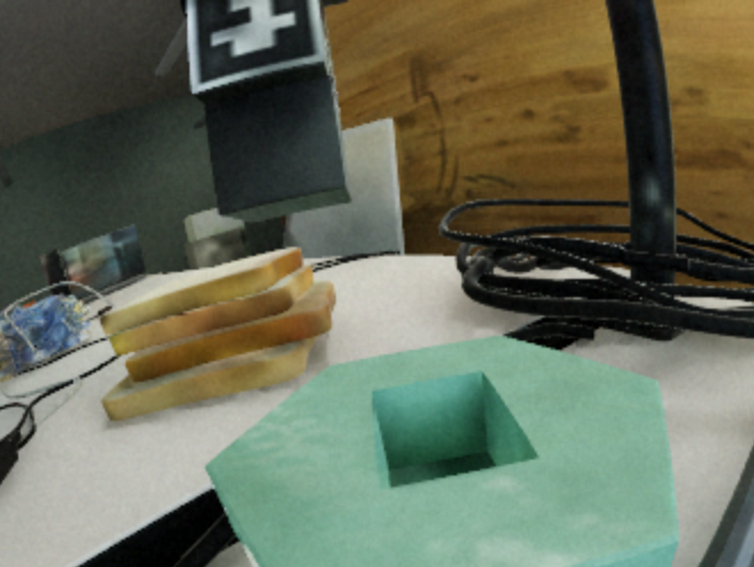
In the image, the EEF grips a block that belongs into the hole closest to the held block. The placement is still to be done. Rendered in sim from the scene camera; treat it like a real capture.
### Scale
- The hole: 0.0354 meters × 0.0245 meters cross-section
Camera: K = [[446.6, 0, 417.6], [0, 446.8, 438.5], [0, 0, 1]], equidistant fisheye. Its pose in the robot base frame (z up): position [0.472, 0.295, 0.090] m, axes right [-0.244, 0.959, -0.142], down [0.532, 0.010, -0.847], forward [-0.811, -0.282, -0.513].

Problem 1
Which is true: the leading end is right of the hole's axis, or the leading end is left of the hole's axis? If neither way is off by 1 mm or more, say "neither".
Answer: Left
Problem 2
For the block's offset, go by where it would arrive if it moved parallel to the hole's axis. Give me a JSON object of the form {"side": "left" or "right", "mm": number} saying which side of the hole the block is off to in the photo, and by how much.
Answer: {"side": "left", "mm": 18}
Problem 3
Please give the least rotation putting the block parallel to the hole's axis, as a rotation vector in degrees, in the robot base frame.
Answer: [-1, 6, 0]
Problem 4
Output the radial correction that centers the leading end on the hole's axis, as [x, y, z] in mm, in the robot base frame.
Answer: [0.5, 20.2, 0.0]
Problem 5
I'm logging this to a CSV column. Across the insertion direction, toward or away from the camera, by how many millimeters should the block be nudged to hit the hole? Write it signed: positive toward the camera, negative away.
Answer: 8
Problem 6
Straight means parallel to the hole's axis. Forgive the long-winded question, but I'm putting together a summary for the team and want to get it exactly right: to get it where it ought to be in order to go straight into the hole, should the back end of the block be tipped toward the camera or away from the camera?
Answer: Toward
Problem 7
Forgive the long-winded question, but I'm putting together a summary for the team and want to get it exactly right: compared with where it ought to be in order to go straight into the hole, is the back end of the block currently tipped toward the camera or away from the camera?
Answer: Away
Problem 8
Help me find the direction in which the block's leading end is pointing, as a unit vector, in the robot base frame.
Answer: [0.11, 0.02, -0.99]
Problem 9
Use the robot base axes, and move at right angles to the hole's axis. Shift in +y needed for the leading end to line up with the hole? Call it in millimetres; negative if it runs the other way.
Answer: 20
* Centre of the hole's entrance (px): (441, 418)
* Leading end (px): (292, 207)
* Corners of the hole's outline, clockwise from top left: (370, 391), (482, 370), (541, 458), (378, 490)
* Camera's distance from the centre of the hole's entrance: 8.0 cm
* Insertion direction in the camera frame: [0.14, 0.85, 0.51]
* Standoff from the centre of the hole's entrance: 40 mm
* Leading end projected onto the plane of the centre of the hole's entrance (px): (340, 417)
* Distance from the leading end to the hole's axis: 20 mm
